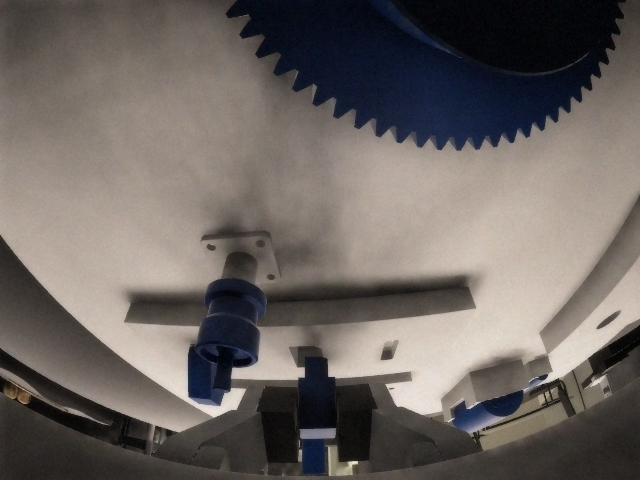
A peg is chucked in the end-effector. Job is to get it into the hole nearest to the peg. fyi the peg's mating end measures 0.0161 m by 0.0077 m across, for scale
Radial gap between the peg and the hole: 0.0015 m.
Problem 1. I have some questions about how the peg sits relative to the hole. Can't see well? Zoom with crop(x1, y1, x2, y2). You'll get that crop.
crop(240, 330, 380, 470)
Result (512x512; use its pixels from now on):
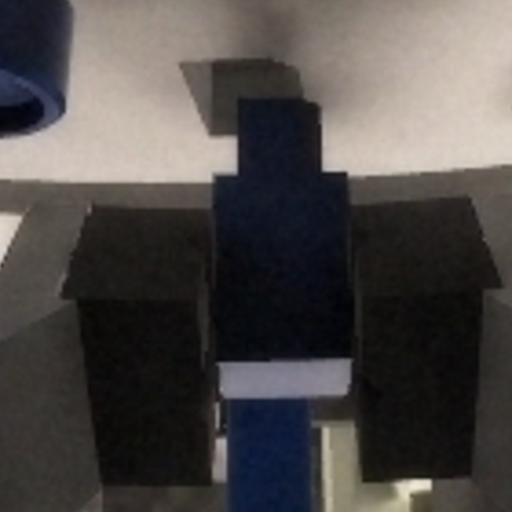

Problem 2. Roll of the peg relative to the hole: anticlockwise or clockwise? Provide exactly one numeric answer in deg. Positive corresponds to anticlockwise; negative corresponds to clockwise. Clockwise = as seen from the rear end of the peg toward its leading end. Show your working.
Across its leading end, its midline runs from (240, 130) to (318, 129)
Matched to the hole, that would run from (240, 132) to (318, 128)
So it's rolled about 5° clockwise
Final answer: -5

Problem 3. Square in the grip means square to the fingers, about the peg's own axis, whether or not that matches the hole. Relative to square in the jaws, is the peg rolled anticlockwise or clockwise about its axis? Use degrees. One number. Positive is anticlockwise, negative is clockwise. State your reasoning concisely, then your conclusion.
Across its leading end, its midline runs from (240, 130) to (318, 129)
Square in the fingers, that would run from (240, 131) to (318, 129)
So it's rolled about 1° clockwise
Final answer: -1

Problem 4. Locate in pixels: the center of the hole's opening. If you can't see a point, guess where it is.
(248, 101)

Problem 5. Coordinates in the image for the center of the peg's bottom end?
(279, 130)

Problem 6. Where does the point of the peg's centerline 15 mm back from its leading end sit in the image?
(282, 274)

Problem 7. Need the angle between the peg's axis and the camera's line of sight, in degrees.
67°

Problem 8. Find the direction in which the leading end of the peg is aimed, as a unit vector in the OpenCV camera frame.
[-0.02, -0.68, 0.73]

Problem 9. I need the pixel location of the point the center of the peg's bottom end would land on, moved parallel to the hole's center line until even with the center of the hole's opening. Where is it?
(279, 112)

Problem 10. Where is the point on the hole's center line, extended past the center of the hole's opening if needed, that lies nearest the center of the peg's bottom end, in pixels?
(248, 120)
